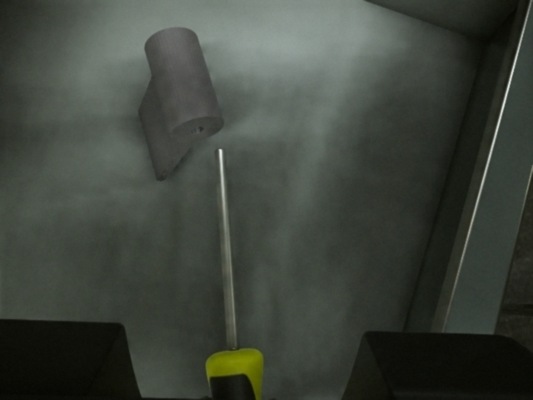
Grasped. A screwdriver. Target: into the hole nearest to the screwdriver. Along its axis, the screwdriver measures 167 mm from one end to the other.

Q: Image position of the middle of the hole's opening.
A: (197, 130)

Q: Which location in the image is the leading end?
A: (219, 149)

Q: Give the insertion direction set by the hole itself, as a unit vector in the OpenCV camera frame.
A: [-0.30, -0.93, 0.21]

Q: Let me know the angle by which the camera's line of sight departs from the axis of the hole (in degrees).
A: 67

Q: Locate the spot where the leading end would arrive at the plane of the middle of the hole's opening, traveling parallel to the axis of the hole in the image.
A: (215, 133)

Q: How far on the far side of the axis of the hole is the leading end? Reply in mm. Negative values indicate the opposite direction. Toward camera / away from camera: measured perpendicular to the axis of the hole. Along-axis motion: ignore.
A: 8.7

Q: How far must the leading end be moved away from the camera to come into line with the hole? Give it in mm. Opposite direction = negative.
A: -8.7

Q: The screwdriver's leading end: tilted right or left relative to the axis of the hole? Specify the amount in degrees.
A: 12 degrees right

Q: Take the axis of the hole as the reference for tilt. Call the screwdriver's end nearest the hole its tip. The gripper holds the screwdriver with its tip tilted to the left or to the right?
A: The tip is tilted to the right.

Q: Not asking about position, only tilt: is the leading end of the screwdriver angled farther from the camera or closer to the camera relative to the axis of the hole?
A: farther

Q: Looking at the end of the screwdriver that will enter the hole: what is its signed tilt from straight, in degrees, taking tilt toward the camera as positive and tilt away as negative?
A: -4°
